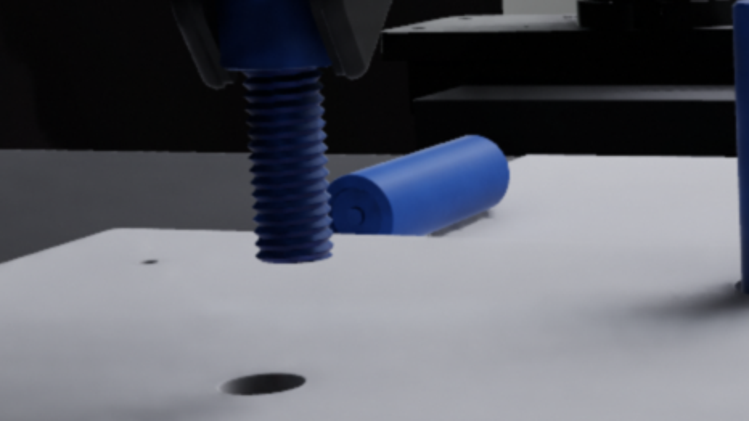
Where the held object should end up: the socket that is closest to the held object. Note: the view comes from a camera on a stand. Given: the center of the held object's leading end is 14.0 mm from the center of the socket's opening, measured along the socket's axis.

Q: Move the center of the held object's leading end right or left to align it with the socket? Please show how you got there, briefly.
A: Bottom at [295, 257], socket at [262, 383]
Gap along the axis ≈ 14.0 mm
Pushed straight in, it lands at [305, 386]
Its miss has a component of 43.2 px right
Scale that way ≈ 9.56 px/mm
Offset = 43.2 / 9.56 = 4.5 mm
Final answer: left

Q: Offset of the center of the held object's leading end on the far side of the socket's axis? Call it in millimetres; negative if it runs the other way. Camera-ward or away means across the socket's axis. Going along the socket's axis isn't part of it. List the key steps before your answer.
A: Bottom at [295, 257], socket at [262, 383]
Gap along the axis ≈ 14.0 mm
Pushed straight in, it lands at [305, 386]
Its miss has a component of 6.6 px towards the camera
Scale that way ≈ 2.26 px/mm
Offset = 6.6 / 2.26 = 2.9 mm
Final answer: -2.9

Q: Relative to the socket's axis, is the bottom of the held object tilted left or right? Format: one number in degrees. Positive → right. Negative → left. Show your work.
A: Bottom at [295, 257]
20 mm back along its center line: [281, 66]
If it were straight, that would be at [280, 67]
The difference has a component of 1.9 px right
At about 9.9 px/mm, that's 1.9 / 9.9 = 0.2 mm
Its tail end leans asin(0.2 / 20) = 1° that way, so its bottom points left
Final answer: -1

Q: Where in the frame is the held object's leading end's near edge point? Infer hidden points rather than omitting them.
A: [296, 264]

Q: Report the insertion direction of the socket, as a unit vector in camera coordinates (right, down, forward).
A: [0.04, 0.98, 0.21]

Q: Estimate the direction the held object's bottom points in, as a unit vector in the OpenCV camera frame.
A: [0.03, 0.98, 0.20]

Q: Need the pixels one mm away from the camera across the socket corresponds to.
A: 2.2

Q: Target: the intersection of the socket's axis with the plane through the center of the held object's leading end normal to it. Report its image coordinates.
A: [251, 255]

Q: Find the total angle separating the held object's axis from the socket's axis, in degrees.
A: 1
